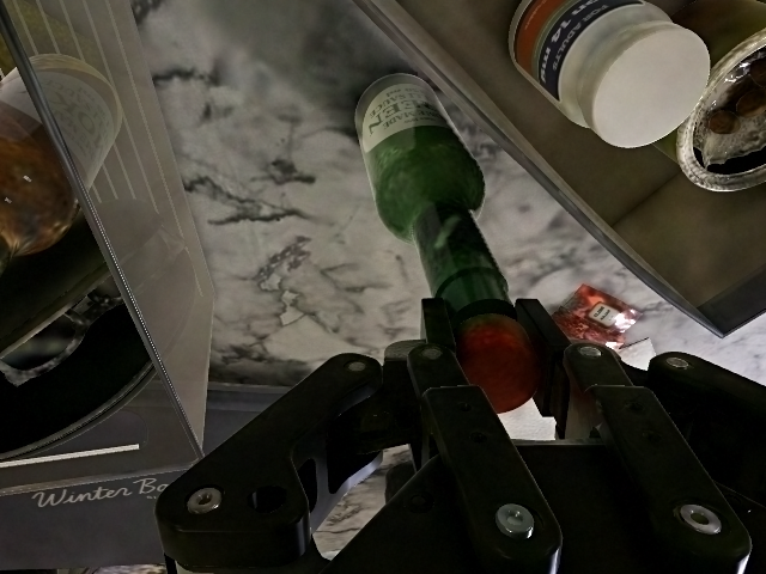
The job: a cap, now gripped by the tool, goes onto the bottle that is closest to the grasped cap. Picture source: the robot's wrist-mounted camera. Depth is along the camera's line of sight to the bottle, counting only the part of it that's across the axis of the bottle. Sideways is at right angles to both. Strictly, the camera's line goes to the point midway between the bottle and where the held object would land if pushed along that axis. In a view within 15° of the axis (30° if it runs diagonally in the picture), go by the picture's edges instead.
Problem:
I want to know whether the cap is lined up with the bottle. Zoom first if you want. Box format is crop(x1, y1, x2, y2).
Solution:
crop(400, 290, 560, 450)
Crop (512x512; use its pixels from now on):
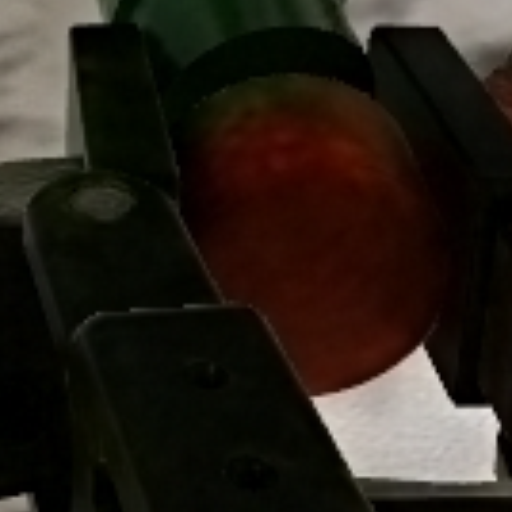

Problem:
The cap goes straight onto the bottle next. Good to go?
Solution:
Not yet. Swing the cap's back end 2° right and 14° away from the camera, pivoting on its leading end. Shift the cap 1.7 mm right. Then guide it straight on.

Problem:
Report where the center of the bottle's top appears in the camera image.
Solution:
(265, 112)

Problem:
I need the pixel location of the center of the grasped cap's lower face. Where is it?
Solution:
(276, 189)

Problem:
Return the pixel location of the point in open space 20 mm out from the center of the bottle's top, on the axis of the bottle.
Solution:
(328, 268)

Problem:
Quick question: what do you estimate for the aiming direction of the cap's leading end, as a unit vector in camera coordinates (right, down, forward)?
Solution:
[-0.01, -0.48, 0.88]

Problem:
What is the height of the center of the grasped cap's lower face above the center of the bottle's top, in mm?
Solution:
9.4

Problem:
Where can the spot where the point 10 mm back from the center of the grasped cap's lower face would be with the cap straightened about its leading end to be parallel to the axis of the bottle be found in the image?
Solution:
(308, 270)

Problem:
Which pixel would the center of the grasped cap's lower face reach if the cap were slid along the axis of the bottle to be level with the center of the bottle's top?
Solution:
(249, 119)

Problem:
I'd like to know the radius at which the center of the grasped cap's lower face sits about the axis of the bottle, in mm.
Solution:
1.7
